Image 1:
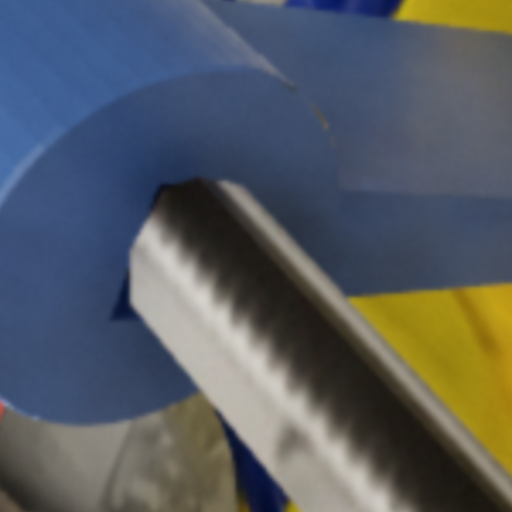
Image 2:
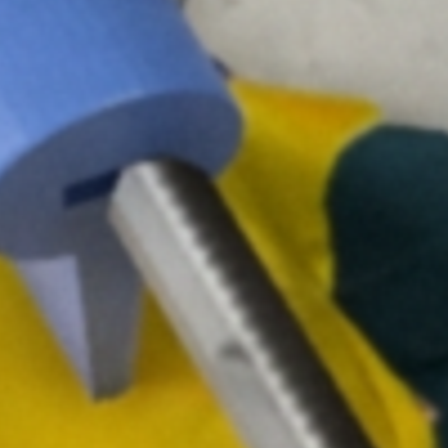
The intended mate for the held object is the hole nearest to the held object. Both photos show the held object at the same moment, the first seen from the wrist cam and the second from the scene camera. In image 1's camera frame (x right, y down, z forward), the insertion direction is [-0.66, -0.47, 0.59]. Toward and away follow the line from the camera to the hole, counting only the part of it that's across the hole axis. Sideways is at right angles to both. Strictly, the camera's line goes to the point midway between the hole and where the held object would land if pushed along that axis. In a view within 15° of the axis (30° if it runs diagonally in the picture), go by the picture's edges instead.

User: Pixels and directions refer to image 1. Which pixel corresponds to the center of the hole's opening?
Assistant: (162, 252)
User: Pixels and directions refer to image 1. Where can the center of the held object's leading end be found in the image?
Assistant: (169, 224)
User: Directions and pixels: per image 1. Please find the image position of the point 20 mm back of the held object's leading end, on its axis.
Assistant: (310, 386)
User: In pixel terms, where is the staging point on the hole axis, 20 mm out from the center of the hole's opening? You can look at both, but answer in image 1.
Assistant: (315, 410)
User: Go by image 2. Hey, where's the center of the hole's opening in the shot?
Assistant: (115, 180)
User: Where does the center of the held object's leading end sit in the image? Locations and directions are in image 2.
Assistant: (145, 172)
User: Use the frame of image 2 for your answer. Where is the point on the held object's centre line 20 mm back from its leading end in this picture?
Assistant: (240, 330)
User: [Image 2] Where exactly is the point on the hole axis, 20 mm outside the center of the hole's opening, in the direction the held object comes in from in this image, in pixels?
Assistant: (212, 341)
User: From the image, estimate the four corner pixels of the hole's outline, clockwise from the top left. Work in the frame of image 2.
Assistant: (62, 187), (166, 150), (165, 172), (64, 209)
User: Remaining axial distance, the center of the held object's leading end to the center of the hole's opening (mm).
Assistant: 0.8 mm
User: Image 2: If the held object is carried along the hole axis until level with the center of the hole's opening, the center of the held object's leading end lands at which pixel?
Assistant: (141, 166)
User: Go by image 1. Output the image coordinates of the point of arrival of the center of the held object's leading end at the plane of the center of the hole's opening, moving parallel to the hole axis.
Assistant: (163, 218)
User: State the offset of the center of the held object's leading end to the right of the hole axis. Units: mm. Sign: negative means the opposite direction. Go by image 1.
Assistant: 1.7
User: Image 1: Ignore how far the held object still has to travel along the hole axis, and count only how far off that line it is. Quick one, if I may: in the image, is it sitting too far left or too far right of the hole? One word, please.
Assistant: right
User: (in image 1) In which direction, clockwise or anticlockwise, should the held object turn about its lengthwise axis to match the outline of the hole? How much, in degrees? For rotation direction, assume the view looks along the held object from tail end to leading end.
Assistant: 8° anticlockwise
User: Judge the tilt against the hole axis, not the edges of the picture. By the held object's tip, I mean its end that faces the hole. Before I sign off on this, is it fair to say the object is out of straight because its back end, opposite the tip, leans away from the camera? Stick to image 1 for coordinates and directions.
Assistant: No
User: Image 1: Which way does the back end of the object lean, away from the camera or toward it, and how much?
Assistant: Toward the camera, 2 degrees.
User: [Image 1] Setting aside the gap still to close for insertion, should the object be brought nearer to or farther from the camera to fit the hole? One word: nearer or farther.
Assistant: farther
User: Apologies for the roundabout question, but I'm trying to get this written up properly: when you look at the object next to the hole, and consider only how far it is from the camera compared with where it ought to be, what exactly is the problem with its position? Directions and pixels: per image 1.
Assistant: It's too close to the camera
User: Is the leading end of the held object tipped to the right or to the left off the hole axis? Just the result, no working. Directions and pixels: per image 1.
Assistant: right
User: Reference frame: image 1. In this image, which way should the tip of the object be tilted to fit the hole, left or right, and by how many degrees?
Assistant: Left, 2 degrees
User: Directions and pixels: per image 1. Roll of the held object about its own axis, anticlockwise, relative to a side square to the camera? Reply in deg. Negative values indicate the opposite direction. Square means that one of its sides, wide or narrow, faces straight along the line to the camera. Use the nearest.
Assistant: 30
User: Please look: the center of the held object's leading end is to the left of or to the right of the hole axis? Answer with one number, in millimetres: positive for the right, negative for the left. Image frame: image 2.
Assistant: 3.0
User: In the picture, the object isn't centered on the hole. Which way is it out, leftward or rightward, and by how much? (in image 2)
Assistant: Rightward, 3.0 mm
